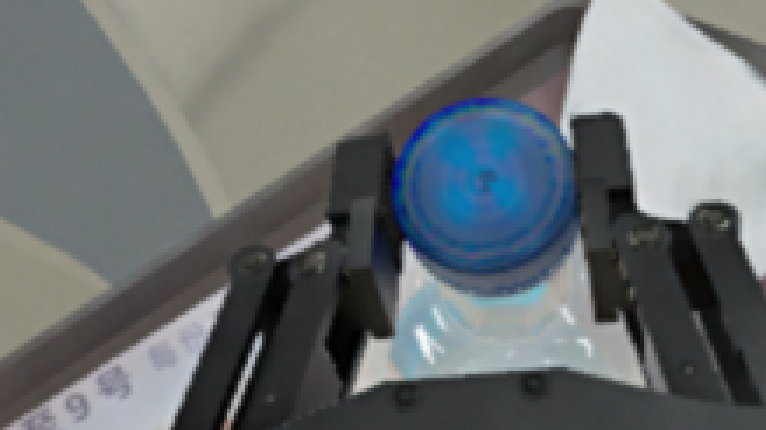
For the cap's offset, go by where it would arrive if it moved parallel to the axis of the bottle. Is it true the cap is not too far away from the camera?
No
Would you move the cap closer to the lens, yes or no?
Yes
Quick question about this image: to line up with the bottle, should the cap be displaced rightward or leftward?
It should be displaced rightward.
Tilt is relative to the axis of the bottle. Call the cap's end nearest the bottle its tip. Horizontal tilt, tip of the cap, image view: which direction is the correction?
Left
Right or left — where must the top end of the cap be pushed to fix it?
It must be pushed to the right.
